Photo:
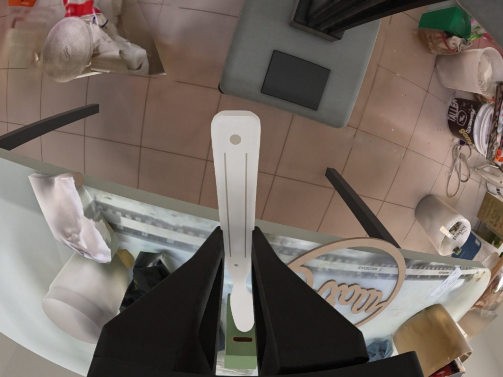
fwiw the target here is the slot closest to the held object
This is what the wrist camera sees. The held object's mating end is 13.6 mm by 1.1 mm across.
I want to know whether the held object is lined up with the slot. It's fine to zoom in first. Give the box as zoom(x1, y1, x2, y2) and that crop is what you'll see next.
zoom(200, 277, 300, 377)
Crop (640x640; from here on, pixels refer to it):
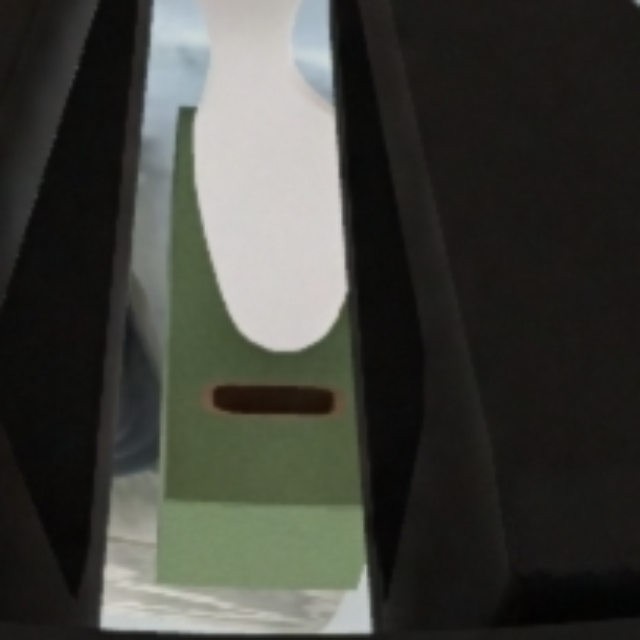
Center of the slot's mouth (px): (273, 400)
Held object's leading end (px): (283, 347)
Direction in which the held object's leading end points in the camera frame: [-0.02, 0.78, 0.62]
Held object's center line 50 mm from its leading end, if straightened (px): (324, 131)
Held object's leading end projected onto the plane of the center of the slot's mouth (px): (273, 400)
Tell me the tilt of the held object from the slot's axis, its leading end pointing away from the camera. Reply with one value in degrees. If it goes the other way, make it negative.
14
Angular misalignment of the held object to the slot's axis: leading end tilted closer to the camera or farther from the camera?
Farther
